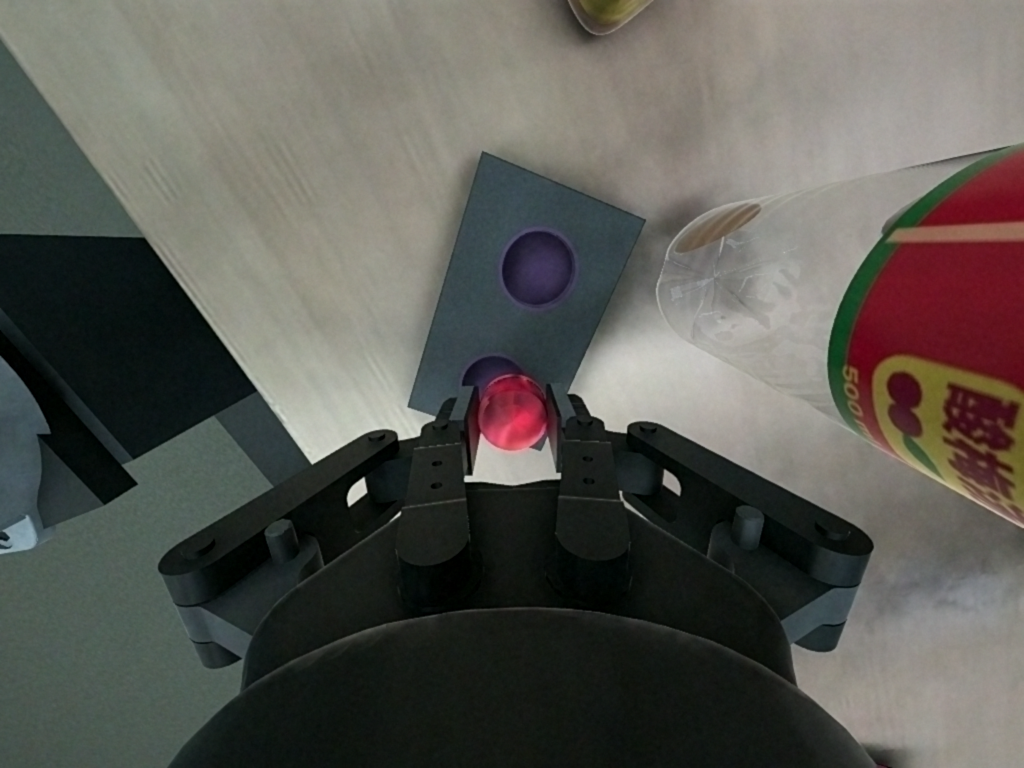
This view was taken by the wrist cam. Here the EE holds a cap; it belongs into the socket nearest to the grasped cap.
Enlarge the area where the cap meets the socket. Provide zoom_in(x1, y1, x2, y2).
zoom_in(430, 280, 630, 480)
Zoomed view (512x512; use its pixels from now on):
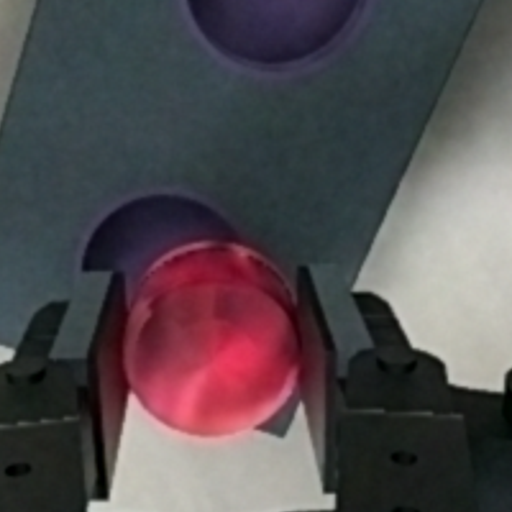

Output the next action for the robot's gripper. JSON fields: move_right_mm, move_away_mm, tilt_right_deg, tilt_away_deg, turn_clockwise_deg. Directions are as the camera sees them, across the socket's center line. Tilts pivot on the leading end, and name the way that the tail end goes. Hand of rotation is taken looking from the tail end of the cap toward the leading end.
{"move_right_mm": -9.6, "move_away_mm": -0.9, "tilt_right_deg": 0, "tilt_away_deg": 0, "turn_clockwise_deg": 0}

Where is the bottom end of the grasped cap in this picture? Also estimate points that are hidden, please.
[212, 321]

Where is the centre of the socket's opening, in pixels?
[164, 276]

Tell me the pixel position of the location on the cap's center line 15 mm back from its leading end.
[212, 358]

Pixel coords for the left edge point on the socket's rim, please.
[79, 269]

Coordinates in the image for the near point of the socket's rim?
[170, 194]

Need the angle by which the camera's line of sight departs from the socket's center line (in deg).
21 deg

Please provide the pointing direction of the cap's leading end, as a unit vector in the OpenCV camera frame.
[0.01, -0.35, 0.94]

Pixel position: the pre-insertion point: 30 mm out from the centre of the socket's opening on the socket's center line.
[155, 341]

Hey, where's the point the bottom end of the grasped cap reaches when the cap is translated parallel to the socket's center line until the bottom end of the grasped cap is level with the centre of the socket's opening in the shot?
[213, 284]

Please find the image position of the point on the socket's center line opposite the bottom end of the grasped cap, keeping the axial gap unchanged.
[159, 312]
